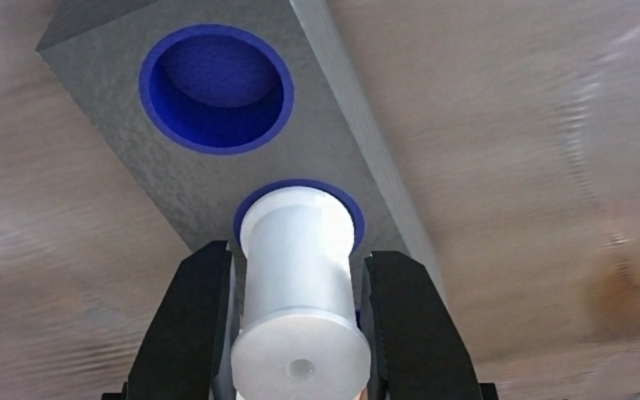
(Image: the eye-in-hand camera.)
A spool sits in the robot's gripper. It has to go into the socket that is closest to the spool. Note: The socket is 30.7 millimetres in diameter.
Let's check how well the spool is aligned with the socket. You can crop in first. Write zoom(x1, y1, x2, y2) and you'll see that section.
zoom(110, 70, 440, 400)
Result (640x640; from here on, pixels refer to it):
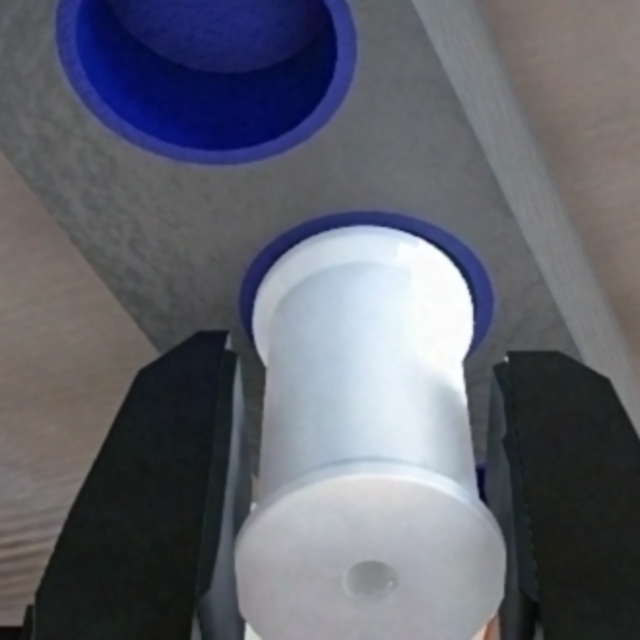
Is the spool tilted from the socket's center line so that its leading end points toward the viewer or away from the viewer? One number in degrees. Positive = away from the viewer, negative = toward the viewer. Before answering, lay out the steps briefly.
If it were straight, the spool would be seen about 44° from end-on
It's seen about 35° from end-on
Its rear end leans 44 - 35 = 9° toward the viewer, so its leading end points away from the viewer
Answer: 9
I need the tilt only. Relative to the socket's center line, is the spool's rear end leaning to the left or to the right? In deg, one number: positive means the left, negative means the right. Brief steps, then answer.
Leading end at [363, 317]
30 mm back along its center line: [367, 463]
If it were straight, that would be at [362, 491]
The difference has a component of 4.3 px to the right
At about 8.33 px/mm, that's 4.3 / 8.33 = 0.5 mm
Its rear end leans asin(0.5 / 30) = 1° that way, so its leading end points to the left
Answer: -1
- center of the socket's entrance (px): [366, 308]
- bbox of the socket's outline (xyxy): [255, 224, 476, 384]
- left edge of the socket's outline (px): [255, 308]
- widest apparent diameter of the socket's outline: 221 px
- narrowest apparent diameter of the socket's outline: 159 px
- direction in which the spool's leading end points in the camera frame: [-0.04, -0.54, 0.84]
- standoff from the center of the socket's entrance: 2.4 mm
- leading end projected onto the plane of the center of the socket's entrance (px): [363, 305]
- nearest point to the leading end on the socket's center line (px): [366, 320]
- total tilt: 9°
